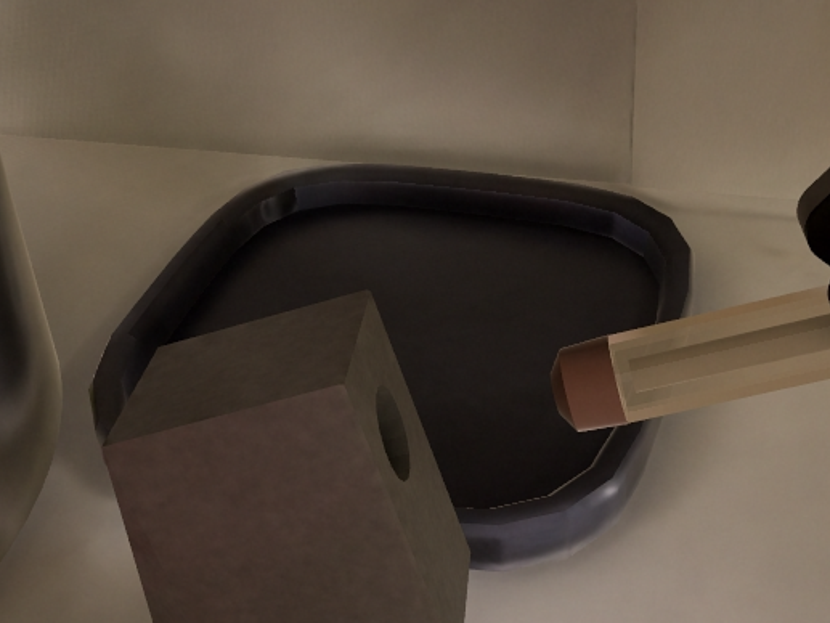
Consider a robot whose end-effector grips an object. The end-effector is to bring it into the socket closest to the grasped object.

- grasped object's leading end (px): [555, 393]
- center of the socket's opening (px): [393, 433]
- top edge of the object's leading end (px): [547, 356]
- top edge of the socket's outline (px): [381, 384]
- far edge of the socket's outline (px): [405, 430]
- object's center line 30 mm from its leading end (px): [768, 345]
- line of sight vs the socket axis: 75.5 deg
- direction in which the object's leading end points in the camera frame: [-0.96, 0.22, 0.17]
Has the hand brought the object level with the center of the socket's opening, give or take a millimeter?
no
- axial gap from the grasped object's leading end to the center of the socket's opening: 25.0 mm
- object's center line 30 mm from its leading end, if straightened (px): [767, 339]
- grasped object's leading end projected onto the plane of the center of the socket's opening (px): [388, 435]
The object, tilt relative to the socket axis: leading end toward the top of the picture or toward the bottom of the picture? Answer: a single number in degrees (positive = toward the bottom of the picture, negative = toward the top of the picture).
-1.5
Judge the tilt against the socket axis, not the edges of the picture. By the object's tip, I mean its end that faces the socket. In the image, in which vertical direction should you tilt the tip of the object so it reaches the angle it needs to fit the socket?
Down
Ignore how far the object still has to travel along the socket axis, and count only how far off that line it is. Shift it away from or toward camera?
Away
